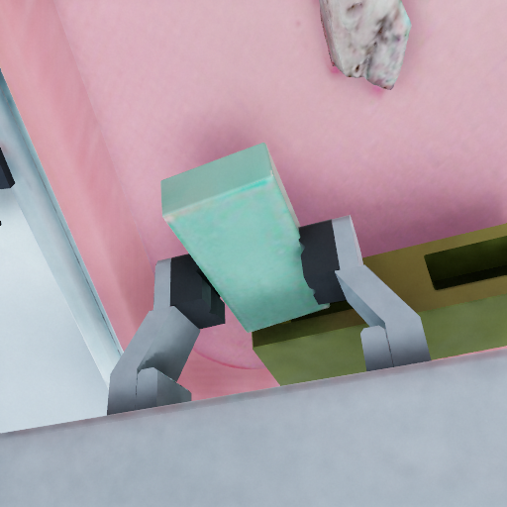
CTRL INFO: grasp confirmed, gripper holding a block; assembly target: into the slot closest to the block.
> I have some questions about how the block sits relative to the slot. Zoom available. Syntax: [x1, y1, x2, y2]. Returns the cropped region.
[120, 110, 410, 400]
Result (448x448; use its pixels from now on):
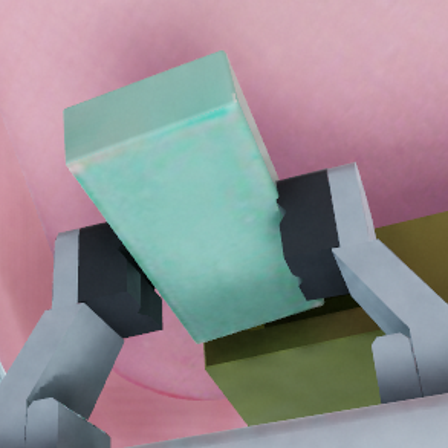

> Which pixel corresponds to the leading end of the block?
[254, 300]

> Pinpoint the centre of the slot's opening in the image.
[308, 289]

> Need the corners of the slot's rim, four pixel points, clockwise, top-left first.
[242, 277], [369, 247], [381, 302], [247, 331]

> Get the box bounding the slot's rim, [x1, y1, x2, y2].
[242, 247, 381, 331]

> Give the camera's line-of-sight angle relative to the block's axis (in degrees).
34

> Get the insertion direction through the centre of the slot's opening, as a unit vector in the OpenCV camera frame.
[0.32, 0.56, 0.76]

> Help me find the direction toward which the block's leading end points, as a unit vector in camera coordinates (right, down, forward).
[0.32, 0.57, 0.76]

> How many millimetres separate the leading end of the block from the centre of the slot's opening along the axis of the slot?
7.5 mm

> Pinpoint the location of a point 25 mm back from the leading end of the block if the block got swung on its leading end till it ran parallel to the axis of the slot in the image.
[218, 236]

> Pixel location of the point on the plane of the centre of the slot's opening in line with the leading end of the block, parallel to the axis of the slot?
[263, 316]

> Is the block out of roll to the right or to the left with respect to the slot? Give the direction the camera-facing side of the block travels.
right

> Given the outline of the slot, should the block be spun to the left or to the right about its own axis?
left

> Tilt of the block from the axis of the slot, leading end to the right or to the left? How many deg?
0 deg

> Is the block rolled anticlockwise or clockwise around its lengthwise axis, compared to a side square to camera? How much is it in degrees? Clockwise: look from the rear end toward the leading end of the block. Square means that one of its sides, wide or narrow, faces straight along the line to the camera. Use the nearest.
14 deg clockwise

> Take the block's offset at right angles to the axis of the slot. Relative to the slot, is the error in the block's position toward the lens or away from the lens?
Toward the lens

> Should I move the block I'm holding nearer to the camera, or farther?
I should move it farther.

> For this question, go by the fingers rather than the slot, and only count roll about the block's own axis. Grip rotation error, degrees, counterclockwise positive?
+7°

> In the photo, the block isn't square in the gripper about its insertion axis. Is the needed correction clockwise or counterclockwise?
Clockwise

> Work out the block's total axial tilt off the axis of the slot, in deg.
1
